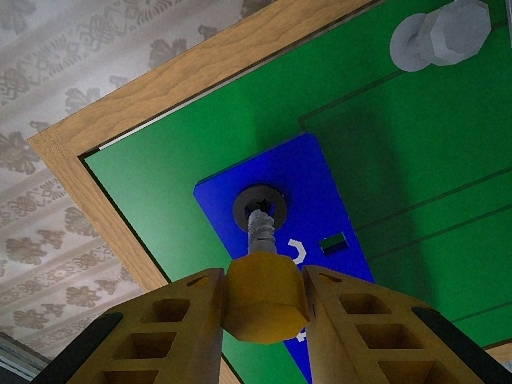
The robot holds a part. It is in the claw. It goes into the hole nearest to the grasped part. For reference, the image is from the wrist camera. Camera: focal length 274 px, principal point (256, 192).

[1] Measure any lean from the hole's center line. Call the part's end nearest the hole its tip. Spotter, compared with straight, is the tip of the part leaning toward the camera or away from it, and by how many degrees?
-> Toward the camera, 17°

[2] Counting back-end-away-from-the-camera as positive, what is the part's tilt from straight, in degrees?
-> 17 degrees

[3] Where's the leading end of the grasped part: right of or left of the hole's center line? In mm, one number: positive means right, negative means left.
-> 0.3

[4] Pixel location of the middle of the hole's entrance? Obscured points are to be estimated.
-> (260, 211)

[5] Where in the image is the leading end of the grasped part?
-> (260, 216)

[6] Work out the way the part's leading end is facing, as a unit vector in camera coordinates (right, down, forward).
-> [-0.01, -0.62, 0.79]

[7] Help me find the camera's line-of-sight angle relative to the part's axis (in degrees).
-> 43

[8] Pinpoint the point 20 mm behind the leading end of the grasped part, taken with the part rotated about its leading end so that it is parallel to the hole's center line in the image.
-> (262, 242)

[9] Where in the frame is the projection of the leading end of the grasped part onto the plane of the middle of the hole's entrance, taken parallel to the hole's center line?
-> (260, 210)
